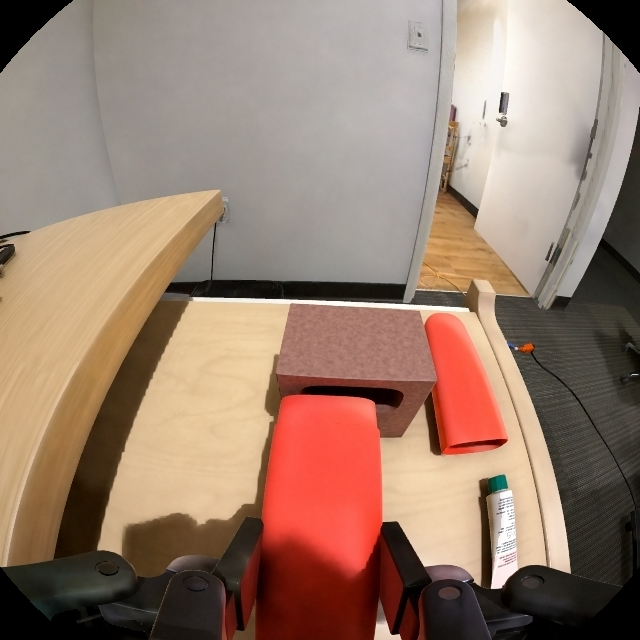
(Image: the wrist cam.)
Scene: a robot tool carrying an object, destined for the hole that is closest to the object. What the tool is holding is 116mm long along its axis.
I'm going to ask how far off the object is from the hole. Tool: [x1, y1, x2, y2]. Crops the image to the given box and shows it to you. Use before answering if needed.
[130, 250, 520, 640]
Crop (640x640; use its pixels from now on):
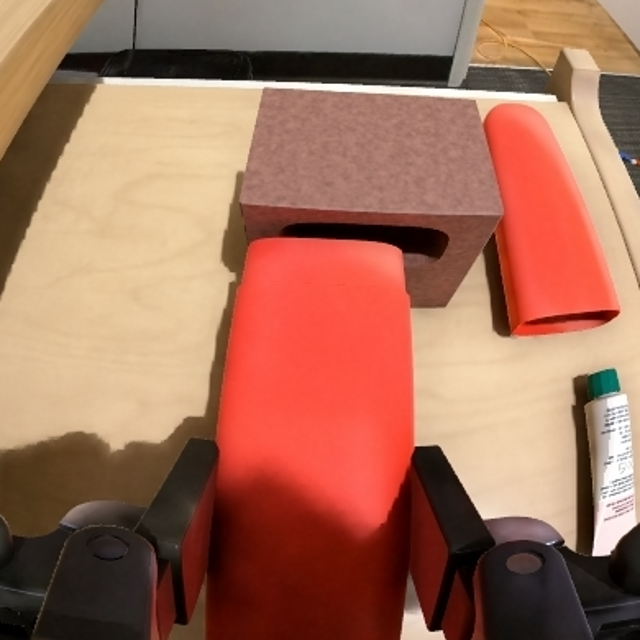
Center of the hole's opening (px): (363, 247)
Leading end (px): (324, 257)
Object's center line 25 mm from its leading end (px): (320, 344)
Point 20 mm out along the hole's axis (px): (363, 315)
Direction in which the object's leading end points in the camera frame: [0.06, -0.62, 0.78]
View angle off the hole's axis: 60 degrees
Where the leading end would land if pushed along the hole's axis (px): (325, 245)
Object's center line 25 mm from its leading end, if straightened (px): (319, 347)
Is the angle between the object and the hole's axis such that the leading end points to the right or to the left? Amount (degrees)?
1 degree left
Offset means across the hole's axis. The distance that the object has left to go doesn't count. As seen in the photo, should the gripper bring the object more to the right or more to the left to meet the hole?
It should bring it more to the right.
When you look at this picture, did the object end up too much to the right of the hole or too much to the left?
left
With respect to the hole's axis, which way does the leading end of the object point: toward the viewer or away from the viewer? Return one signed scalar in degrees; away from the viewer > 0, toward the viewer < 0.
5
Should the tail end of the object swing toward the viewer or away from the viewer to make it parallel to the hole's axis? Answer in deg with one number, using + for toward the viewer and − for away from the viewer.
-5
